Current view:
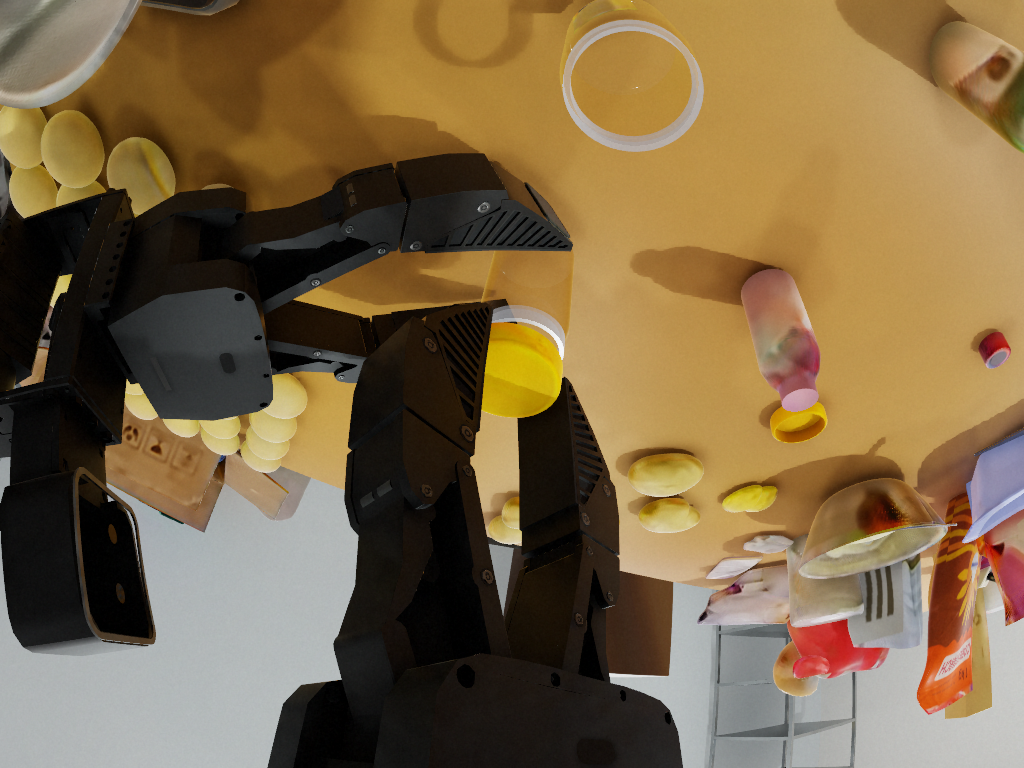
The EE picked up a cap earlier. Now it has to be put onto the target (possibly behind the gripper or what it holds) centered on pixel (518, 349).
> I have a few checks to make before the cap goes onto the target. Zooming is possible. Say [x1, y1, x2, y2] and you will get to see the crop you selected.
[440, 280, 630, 470]
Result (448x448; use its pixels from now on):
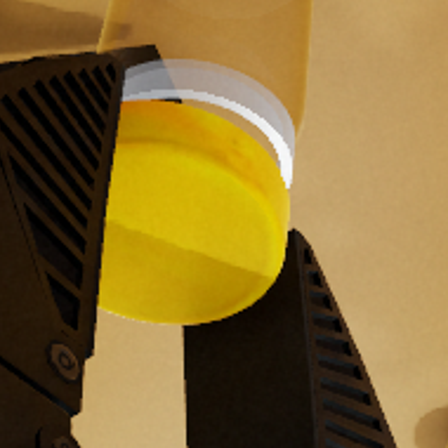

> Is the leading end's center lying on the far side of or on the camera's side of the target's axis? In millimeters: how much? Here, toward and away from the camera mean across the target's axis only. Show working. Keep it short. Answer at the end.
Leading end at [162, 194], target at [186, 164]
Gap along the axis ≈ 9.1 mm
Pushed straight on, it lands at [170, 155]
Its miss has a component of 6.3 px towards the camera
Scale that way ≈ 3.63 px/mm
Offset = 6.3 / 3.63 = 1.7 mm
Answer: Camera's side, 1.7 mm

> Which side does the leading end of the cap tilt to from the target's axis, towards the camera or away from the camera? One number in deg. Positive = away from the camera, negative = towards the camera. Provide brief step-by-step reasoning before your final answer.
If it were straight, the cap would be seen about 52° from end-on
It's seen about 45° from end-on
Its tail end leans 52 - 45 = 7° towards the camera, so its leading end points away from the camera
Answer: 7

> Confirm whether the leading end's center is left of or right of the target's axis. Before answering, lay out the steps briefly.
Leading end at [162, 194], target at [186, 164]
Gap along the axis ≈ 9.1 mm
Pushed straight on, it lands at [170, 155]
Its miss has a component of 17.3 px left
Scale that way ≈ 5.62 px/mm
Offset = 17.3 / 5.62 = 3.1 mm
Answer: Left

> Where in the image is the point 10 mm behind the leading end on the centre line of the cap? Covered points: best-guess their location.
[153, 236]

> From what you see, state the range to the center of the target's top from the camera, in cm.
19.9 cm

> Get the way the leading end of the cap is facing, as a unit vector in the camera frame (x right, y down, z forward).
[0.16, -0.72, 0.68]

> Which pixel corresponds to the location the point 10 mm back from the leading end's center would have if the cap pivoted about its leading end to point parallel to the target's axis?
[154, 240]

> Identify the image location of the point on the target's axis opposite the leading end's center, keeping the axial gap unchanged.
[179, 203]

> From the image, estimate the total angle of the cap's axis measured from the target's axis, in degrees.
7°
